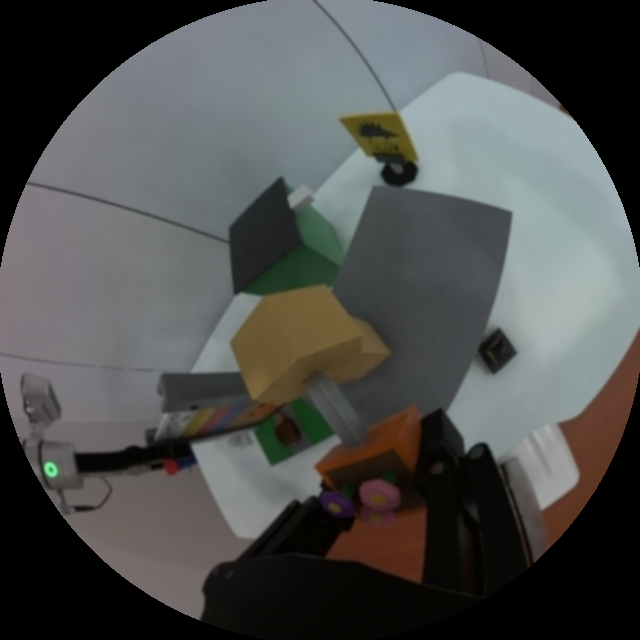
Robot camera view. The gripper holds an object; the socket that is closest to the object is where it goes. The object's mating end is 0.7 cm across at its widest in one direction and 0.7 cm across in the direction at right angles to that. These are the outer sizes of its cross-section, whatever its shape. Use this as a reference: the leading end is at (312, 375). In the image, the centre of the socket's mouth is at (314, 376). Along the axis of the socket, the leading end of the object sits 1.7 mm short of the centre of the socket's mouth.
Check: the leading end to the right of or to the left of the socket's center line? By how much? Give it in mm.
Left, 0.5 mm

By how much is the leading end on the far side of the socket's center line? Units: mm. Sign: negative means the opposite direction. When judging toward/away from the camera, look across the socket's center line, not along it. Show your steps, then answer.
Leading end at (312, 375), socket at (314, 376)
Gap along the axis ≈ 1.7 mm
Pushed straight in, it lands at (309, 371)
Its miss has a component of 6.9 px nearer to the camera
Scale that way ≈ 0.79 px/mm
Offset = 6.9 / 0.79 = 8.7 mm
Answer: -8.7

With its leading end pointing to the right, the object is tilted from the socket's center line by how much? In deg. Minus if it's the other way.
-3

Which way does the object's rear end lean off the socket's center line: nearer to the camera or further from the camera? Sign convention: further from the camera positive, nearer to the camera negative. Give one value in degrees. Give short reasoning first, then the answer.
If it were straight, the object would be seen about 74° from end-on
It's seen about 85° from end-on
Its rear end leans 85 - 74 = 11° further from the camera, so its leading end points nearer to the camera
Answer: 11
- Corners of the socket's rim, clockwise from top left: (300, 383), (315, 370), (328, 369), (314, 381)
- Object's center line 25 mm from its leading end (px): (354, 435)
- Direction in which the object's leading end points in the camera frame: [-0.56, -0.78, 0.27]
